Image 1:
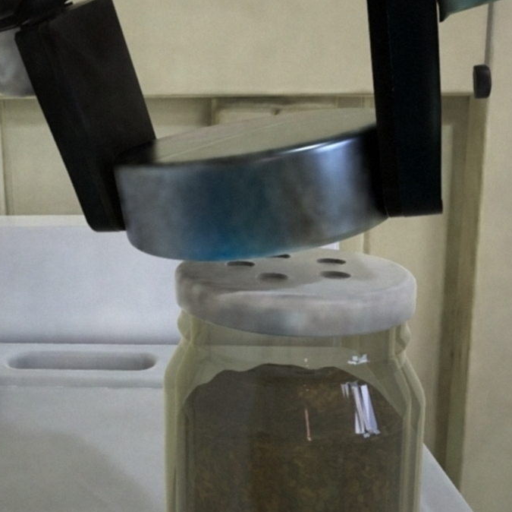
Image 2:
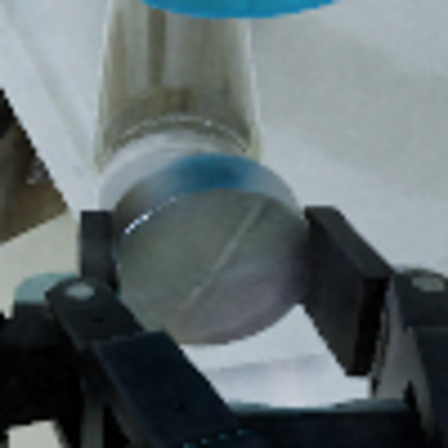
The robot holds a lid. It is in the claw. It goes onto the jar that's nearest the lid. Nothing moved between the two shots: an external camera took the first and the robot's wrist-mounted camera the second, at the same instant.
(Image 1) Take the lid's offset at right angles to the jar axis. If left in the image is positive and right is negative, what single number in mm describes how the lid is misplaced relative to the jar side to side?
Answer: +5 mm
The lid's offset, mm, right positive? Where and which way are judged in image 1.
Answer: -5 mm
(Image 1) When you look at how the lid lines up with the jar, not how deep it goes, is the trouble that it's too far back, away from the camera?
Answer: Yes
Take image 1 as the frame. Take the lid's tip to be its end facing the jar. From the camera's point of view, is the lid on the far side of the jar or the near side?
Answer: The far side
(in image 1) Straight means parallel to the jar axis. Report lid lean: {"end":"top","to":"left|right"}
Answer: {"end":"top","to":"left"}
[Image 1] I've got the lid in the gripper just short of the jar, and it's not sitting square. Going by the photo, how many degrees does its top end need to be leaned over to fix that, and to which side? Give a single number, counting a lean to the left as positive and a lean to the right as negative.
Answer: -8.2°
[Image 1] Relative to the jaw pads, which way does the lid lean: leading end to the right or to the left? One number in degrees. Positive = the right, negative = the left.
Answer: -0.2
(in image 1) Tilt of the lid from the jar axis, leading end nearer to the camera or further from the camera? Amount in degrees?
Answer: Further, 8.0 degrees
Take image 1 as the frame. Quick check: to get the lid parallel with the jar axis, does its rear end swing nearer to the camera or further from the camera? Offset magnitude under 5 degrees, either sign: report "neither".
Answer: Further
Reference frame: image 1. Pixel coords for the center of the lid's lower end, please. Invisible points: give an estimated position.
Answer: (257, 215)
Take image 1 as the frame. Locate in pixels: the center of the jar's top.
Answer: (290, 266)
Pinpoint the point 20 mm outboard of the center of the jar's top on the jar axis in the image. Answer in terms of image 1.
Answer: (292, 144)
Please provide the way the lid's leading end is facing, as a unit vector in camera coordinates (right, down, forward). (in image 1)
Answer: [0.18, 0.95, 0.24]
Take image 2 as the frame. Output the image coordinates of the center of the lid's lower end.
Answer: (201, 236)
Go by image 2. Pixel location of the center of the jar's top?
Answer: (176, 209)
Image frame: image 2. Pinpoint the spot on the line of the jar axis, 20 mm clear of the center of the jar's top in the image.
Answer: (177, 274)
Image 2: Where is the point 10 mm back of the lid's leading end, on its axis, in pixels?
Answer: (208, 264)
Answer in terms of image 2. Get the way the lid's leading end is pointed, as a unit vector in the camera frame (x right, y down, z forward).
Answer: [-0.02, -0.64, 0.77]
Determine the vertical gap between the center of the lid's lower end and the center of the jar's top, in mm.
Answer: 8 mm
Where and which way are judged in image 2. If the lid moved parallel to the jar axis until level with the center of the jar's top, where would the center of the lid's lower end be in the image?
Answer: (200, 211)
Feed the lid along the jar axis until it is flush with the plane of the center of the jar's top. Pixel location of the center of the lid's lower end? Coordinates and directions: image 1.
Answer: (257, 263)
